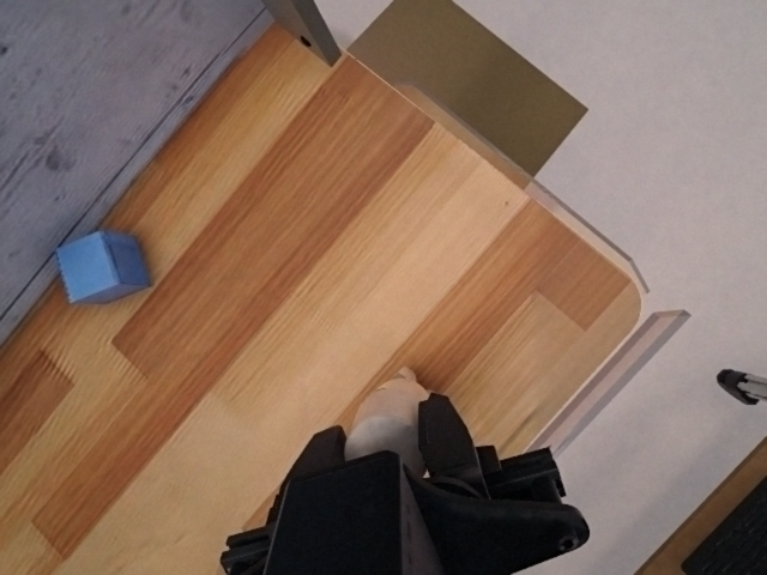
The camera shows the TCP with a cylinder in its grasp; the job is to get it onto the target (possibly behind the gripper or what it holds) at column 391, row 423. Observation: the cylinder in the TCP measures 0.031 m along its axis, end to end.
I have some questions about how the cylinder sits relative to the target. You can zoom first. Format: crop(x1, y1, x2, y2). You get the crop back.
crop(330, 350, 500, 520)
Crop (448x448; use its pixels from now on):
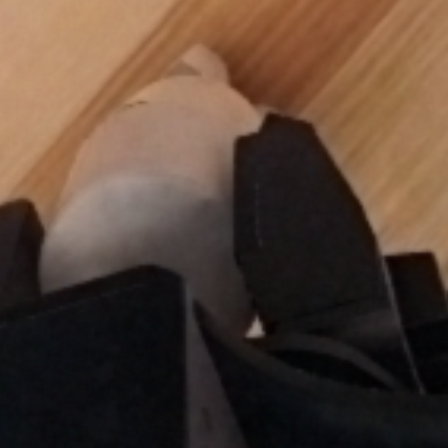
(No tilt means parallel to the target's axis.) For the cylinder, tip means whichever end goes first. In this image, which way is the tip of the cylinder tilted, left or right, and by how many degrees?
Left, 4 degrees
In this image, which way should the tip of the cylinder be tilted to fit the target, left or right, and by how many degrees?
Right, 4 degrees
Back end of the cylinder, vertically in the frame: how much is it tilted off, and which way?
9°, down
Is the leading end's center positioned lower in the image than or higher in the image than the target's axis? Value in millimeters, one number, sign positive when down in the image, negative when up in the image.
-1.2
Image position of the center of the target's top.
(162, 193)
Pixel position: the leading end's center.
(168, 193)
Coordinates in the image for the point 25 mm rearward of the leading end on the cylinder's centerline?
(153, 262)
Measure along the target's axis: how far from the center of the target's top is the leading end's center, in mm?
Unclear from nearly end-on: about 0 to 13 mm. A look from the side would settle it.
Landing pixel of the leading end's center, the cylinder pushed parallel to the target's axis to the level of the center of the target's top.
(173, 186)
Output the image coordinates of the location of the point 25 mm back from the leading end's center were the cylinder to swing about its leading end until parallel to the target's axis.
(139, 230)
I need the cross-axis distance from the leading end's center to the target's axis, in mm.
2.0 mm
